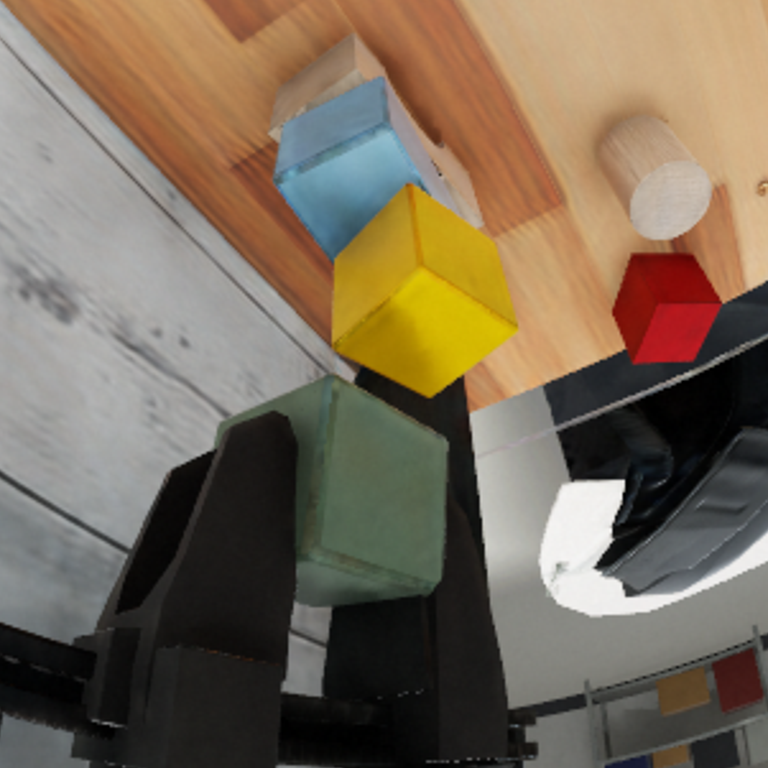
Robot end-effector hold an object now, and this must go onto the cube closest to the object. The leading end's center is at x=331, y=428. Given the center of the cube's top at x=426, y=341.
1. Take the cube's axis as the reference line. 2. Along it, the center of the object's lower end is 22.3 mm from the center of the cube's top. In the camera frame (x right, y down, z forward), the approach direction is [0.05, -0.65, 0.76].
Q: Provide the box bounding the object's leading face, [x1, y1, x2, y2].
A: [215, 366, 451, 473]

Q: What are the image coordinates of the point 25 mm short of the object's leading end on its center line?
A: x=314, y=566

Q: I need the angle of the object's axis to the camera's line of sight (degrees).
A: 64°

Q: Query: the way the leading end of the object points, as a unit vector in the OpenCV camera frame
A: [0.12, -0.76, 0.64]

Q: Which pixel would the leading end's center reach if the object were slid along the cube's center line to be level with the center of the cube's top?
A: x=334, y=337

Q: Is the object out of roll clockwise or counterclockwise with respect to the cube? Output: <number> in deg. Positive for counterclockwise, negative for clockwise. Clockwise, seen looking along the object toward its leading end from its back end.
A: -9

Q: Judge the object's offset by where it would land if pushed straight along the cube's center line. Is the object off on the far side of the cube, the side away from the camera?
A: No

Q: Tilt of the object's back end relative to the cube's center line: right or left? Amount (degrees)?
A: left, 6°

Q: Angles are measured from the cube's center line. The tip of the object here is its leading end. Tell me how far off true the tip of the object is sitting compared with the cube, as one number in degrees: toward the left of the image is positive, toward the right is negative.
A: -6°

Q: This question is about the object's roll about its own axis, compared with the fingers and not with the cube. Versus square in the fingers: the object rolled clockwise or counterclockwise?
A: clockwise

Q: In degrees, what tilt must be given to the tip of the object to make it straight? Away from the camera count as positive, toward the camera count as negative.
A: +9°

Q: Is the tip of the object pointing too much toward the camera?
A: Yes

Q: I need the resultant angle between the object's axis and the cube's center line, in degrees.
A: 11°
